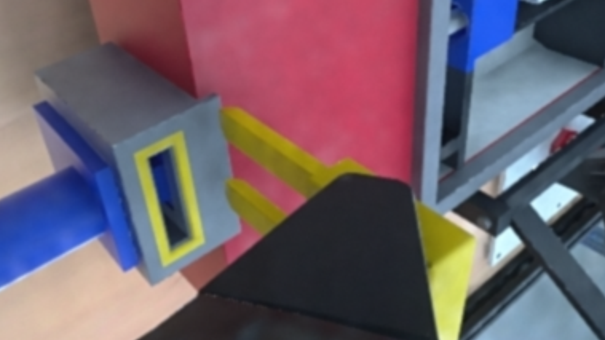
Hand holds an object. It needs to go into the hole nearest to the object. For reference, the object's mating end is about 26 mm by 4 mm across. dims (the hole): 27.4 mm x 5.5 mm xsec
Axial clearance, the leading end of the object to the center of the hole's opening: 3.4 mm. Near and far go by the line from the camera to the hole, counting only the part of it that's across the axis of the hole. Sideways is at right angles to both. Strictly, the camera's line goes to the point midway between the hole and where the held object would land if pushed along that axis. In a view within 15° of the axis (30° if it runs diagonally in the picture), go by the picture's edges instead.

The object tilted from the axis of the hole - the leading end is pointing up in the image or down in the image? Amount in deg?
0 degrees
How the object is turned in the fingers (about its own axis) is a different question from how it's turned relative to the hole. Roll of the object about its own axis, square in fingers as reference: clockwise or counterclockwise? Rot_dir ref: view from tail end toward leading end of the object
Clockwise
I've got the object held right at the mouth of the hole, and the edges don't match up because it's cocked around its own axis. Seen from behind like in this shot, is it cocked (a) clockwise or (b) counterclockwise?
a
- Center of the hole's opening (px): [172, 201]
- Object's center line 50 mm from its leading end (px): [392, 280]
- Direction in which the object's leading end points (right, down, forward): [-0.60, -0.39, 0.70]
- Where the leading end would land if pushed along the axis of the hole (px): [216, 146]
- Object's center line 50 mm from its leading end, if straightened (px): [393, 279]
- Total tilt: 0 degrees
